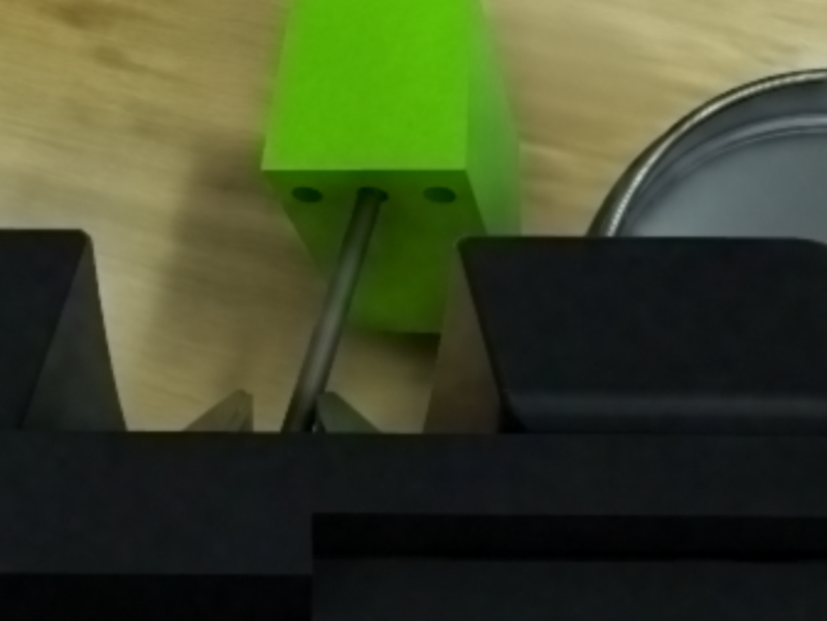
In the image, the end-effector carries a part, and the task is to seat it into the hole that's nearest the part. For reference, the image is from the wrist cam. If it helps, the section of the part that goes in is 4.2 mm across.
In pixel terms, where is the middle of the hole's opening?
[371, 194]
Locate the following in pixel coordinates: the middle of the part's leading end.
[369, 197]
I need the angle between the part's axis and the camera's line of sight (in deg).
55°
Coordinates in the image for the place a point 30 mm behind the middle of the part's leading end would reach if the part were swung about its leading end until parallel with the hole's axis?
[350, 392]
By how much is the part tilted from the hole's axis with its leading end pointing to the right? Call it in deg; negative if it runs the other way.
10
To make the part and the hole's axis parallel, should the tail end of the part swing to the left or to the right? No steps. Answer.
right
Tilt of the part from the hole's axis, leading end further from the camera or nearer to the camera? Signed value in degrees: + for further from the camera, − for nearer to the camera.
9
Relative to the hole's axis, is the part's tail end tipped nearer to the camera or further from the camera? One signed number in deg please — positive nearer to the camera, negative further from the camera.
9
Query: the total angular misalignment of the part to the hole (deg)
14°
